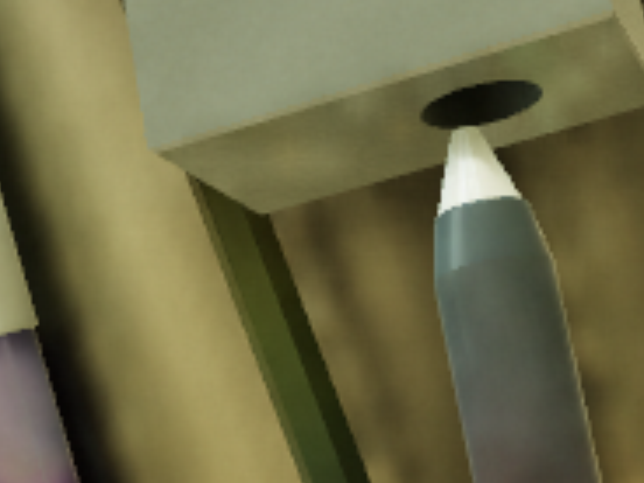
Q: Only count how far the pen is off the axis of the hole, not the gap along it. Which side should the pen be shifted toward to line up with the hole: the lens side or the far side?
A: the far side
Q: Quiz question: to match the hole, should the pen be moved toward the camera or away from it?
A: Away from it
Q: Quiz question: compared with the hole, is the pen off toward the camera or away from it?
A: Toward it
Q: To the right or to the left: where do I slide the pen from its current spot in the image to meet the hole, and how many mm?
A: To the right, 2.1 mm
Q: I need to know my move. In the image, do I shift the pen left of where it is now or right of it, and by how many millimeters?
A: Right of it, 2.1 mm
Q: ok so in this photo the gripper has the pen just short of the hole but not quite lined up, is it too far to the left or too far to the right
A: too far to the left
